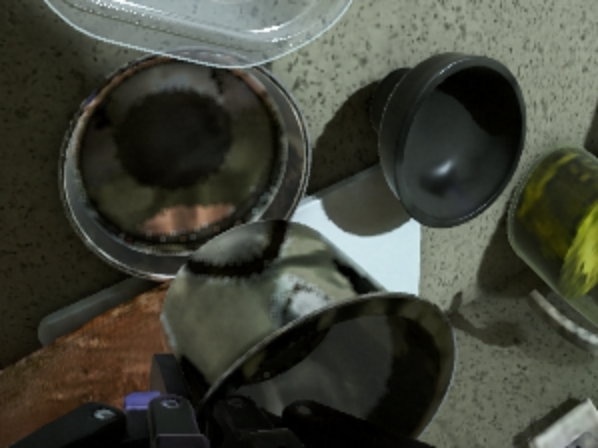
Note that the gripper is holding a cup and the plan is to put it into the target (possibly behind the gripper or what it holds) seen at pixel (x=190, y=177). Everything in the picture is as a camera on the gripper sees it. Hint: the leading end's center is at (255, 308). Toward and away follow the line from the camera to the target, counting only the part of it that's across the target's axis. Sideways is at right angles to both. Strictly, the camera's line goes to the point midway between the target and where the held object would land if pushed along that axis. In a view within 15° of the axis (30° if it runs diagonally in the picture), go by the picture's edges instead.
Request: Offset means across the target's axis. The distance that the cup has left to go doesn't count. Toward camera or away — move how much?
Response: 34.9 mm toward the camera.
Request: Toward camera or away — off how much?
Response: 34.9 mm away from the camera.
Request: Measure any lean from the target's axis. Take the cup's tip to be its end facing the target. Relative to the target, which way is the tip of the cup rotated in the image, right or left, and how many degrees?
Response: Left, 5 degrees
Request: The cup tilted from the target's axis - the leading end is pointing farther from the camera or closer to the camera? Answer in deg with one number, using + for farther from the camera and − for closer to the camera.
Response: +7
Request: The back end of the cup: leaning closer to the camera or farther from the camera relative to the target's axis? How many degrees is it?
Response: closer, 7°
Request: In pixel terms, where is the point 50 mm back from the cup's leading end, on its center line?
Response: (300, 382)
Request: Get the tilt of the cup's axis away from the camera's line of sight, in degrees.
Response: 39°
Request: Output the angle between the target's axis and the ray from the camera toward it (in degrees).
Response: 29°
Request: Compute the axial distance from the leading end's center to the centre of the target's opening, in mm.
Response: 69.4 mm
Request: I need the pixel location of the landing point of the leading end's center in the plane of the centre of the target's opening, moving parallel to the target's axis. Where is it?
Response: (217, 226)
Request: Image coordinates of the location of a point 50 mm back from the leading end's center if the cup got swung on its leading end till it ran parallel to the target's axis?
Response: (293, 397)
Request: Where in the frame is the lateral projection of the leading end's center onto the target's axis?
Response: (227, 253)
